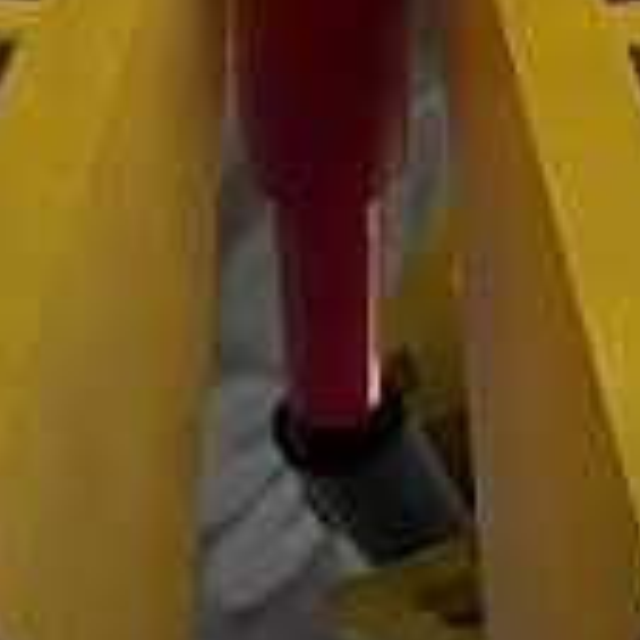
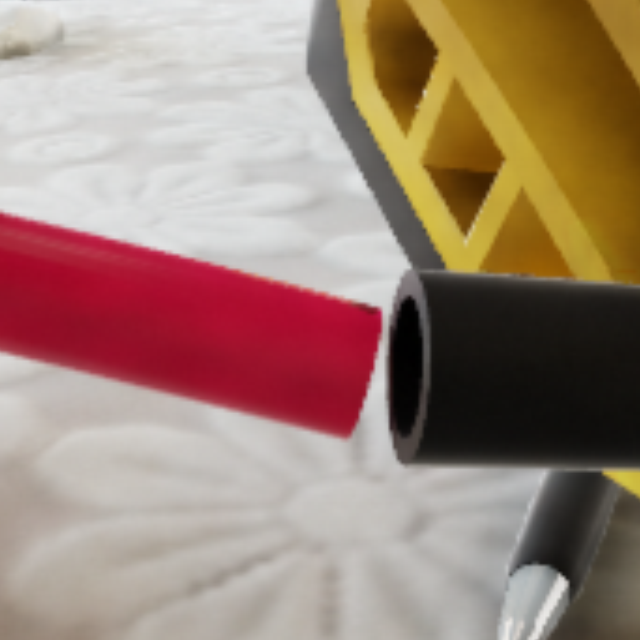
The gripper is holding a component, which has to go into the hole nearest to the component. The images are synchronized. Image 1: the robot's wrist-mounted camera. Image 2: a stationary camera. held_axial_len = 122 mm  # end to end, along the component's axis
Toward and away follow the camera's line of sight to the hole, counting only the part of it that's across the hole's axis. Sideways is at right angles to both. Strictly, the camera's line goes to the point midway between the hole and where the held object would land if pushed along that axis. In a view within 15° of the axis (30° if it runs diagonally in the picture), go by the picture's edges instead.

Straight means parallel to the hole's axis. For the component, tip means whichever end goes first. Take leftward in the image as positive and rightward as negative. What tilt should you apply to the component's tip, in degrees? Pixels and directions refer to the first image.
-12°
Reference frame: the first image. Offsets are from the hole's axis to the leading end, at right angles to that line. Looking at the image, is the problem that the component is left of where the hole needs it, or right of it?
It's right of it.
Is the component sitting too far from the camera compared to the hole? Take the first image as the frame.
Yes
